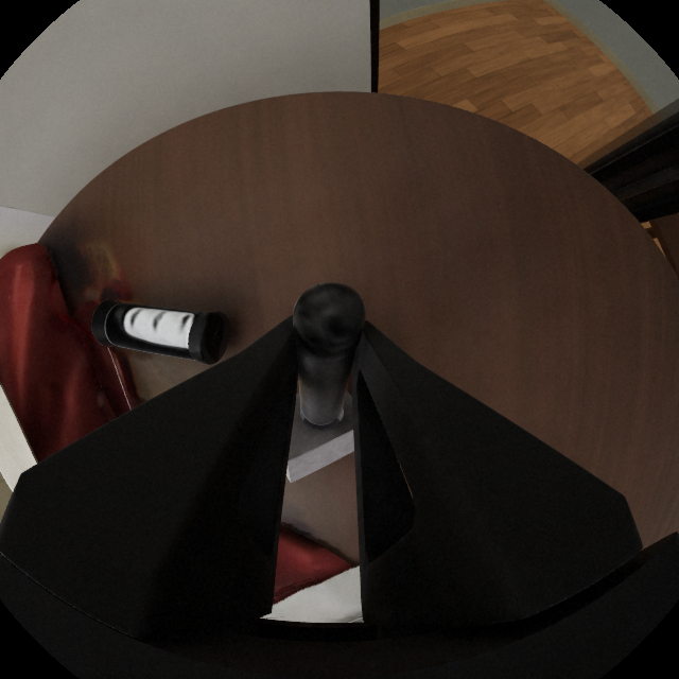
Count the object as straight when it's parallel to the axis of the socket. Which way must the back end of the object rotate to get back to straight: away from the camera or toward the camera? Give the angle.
Away from the camera, 13°

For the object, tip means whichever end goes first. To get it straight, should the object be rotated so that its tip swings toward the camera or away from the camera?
Toward the camera

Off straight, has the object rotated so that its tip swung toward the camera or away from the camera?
Away from the camera
